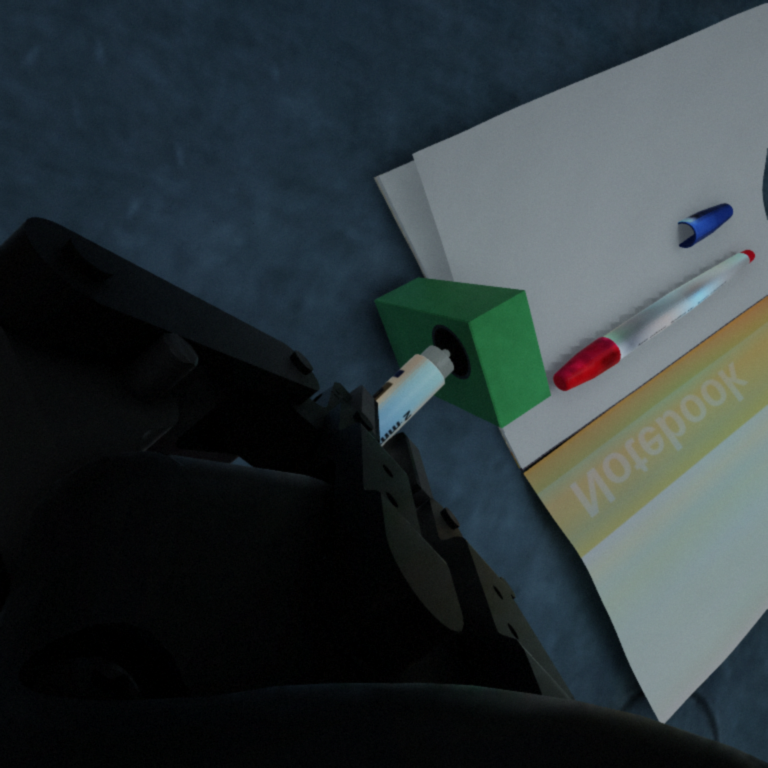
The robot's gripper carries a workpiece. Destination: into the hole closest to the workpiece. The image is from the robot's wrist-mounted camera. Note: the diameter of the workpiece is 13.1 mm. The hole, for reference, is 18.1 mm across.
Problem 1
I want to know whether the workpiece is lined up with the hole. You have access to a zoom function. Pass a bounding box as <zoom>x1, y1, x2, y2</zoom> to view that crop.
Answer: <zoom>310, 250, 510, 450</zoom>
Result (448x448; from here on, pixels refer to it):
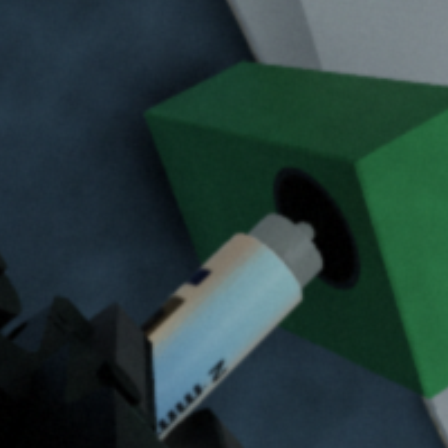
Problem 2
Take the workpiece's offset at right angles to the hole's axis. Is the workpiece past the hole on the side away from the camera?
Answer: No
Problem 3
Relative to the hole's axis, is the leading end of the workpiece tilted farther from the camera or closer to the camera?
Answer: Closer
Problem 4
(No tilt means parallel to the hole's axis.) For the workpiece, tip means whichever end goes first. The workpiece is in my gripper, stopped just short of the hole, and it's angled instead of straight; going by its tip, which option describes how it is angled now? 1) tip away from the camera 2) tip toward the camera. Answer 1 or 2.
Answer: 2
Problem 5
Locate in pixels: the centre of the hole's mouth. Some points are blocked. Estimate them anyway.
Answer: (315,229)
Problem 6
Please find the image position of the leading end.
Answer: (310,226)
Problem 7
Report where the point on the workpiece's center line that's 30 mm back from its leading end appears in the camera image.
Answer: (163,370)
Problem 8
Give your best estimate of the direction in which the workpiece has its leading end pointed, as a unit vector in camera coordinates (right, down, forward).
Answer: [0.70, -0.67, 0.25]
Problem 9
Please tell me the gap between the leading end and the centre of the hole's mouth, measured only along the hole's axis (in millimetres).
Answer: 4 mm
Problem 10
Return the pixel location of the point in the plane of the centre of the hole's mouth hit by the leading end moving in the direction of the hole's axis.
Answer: (332,213)
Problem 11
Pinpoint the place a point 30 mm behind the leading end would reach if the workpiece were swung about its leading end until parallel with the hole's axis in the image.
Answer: (134,328)
